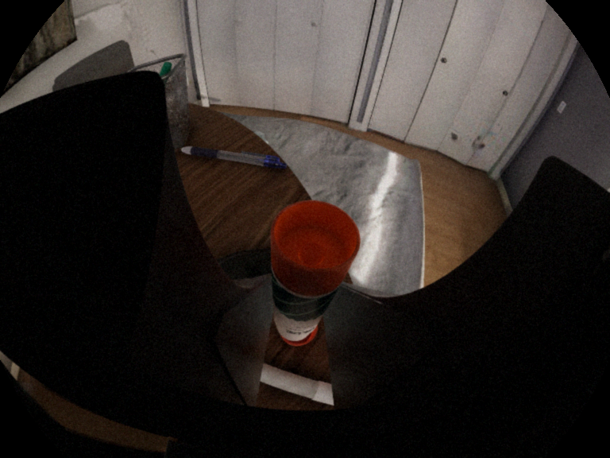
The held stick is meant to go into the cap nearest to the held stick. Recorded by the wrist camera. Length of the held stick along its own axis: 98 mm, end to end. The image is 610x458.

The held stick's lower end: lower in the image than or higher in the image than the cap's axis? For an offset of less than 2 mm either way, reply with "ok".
ok
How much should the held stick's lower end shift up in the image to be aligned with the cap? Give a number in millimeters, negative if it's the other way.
-1.0
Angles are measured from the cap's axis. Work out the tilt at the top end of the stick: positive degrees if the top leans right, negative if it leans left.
+2°
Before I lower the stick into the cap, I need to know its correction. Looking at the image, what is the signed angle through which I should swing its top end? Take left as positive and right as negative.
2°
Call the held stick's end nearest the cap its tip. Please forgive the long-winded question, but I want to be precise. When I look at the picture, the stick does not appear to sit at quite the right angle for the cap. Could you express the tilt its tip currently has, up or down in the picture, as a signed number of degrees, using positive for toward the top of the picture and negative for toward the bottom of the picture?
-8°
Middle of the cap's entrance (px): (298, 326)
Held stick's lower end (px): (294, 323)
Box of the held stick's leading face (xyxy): [276, 307, 312, 340]
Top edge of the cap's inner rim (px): (298, 308)
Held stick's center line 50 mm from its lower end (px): (301, 295)
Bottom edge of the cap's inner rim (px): (298, 343)
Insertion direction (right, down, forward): [-0.08, 0.51, 0.85]
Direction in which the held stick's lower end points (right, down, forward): [-0.11, 0.63, 0.77]
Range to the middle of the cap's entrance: 15.8 cm
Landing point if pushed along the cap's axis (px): (294, 324)
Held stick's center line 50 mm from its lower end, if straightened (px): (298, 310)
